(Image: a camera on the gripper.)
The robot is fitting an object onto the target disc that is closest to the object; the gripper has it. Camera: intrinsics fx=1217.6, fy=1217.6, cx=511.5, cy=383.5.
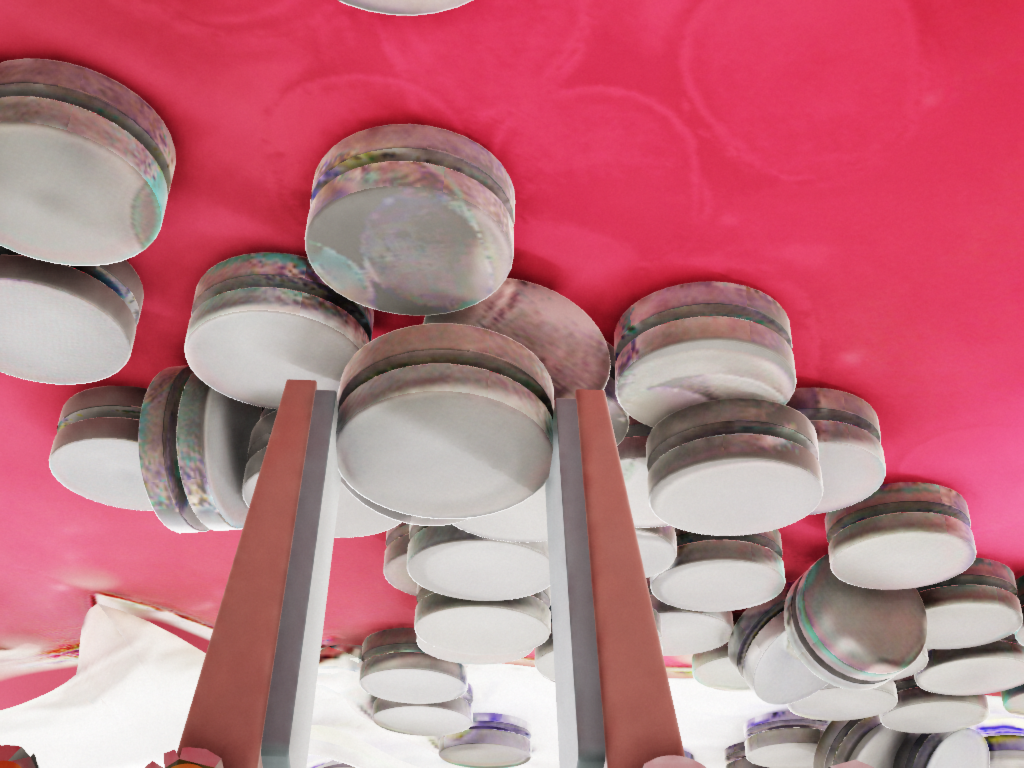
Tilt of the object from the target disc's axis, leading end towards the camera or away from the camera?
Away
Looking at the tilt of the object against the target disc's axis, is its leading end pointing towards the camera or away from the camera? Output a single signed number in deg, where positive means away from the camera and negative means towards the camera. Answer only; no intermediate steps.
6.5
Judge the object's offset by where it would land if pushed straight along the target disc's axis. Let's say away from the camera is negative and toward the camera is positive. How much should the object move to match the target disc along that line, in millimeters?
+7 mm
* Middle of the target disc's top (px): (409, 256)
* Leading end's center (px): (447, 392)
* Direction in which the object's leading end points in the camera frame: [0.00, -0.78, 0.63]
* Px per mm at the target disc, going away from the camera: 3.9
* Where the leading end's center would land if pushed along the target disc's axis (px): (454, 287)
